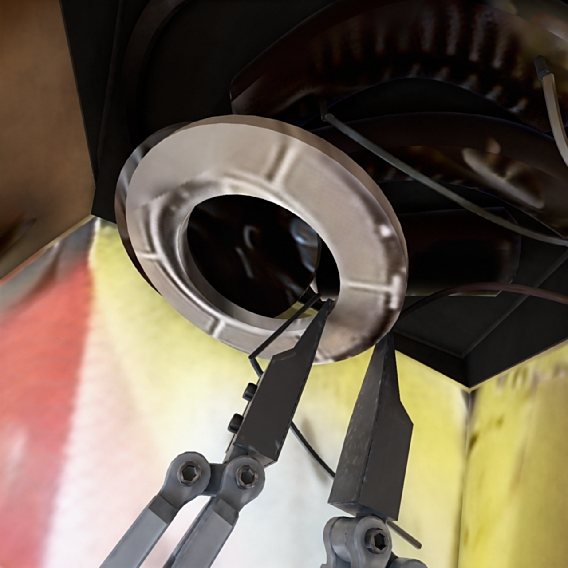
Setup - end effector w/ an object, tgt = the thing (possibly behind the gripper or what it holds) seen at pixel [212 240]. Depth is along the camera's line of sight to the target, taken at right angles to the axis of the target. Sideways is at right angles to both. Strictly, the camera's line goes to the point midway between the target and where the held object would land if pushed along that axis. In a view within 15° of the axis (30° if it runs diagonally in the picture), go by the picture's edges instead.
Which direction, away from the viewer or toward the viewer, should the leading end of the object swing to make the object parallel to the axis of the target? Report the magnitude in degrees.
11° away

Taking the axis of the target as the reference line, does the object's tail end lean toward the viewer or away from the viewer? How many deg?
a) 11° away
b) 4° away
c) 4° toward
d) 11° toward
a

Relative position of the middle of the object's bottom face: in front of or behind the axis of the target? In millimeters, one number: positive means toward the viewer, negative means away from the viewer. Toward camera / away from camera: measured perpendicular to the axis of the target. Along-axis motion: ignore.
15

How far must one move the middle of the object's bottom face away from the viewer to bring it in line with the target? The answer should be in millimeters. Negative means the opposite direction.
15

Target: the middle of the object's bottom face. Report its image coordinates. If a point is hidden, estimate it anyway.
(262, 261)

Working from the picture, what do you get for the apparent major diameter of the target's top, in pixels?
221

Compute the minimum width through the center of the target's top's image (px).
178

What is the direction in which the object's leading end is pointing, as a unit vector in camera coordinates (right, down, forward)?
[0.32, -0.65, 0.69]

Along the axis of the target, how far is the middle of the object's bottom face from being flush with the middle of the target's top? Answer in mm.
13 mm

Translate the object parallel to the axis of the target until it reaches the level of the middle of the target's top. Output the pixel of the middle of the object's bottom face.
(271, 245)

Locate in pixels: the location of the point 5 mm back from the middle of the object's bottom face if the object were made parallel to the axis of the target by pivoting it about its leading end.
(258, 267)
